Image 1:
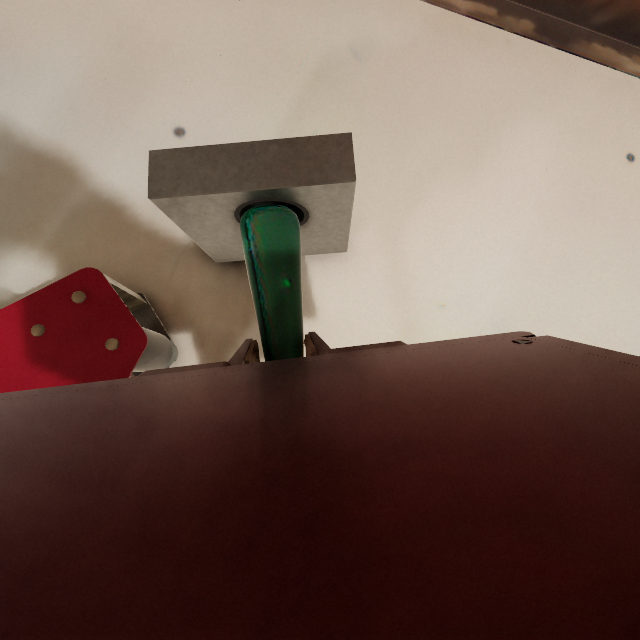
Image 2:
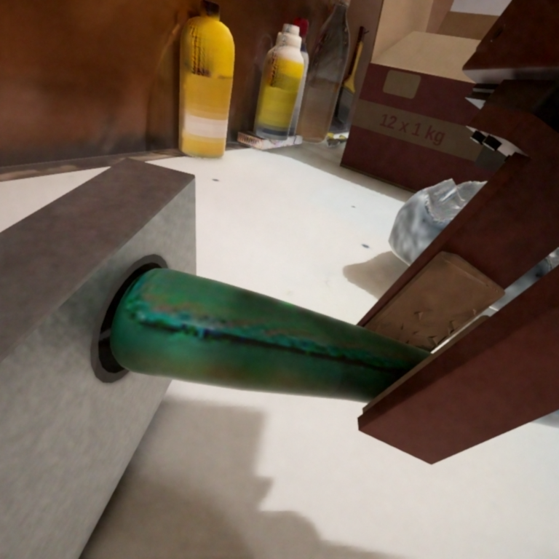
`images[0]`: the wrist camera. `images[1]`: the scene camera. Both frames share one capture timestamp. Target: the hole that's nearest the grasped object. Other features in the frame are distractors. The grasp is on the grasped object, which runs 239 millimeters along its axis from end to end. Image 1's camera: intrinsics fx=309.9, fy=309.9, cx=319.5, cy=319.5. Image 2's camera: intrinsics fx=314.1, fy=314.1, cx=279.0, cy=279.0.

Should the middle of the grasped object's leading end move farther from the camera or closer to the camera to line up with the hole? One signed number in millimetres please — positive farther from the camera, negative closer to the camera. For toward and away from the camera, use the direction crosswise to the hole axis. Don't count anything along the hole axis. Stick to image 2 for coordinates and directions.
2.8
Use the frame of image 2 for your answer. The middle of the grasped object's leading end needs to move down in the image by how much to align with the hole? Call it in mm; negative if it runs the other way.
0.2
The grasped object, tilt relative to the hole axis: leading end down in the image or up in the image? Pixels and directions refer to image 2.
down
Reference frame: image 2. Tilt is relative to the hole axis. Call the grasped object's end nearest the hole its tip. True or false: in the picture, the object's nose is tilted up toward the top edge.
False
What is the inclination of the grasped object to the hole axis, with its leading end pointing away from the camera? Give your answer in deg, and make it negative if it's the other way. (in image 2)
-2.2
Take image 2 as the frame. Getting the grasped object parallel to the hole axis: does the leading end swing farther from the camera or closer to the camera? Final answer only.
farther
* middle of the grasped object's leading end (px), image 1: (269,215)
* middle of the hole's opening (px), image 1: (272,216)
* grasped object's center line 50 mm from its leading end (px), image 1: (278,304)
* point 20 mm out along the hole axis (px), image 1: (274,251)
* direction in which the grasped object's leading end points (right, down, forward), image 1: [-0.13, -0.98, 0.16]
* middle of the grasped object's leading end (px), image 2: (135,313)
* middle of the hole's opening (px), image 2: (137,315)
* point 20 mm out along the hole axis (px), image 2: (202,332)
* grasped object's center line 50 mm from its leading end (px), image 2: (303,351)
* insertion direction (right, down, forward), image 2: [-0.97, -0.26, 0.04]
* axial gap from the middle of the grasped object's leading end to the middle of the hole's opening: 0.4 mm
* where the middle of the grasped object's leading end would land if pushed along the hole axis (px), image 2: (134,313)
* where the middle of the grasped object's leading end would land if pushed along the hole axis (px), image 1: (269,214)
